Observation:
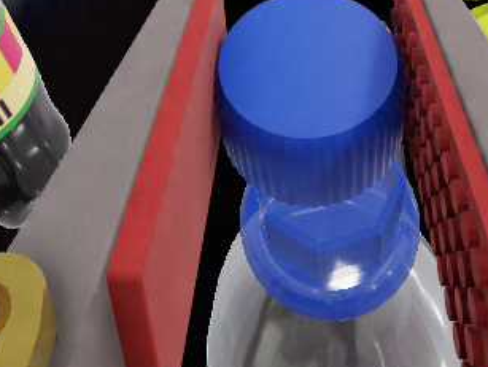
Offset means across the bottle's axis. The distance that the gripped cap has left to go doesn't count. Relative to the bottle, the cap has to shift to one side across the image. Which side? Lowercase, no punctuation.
right

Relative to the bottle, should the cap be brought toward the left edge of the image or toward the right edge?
It should be brought toward the right edge.

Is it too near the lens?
No
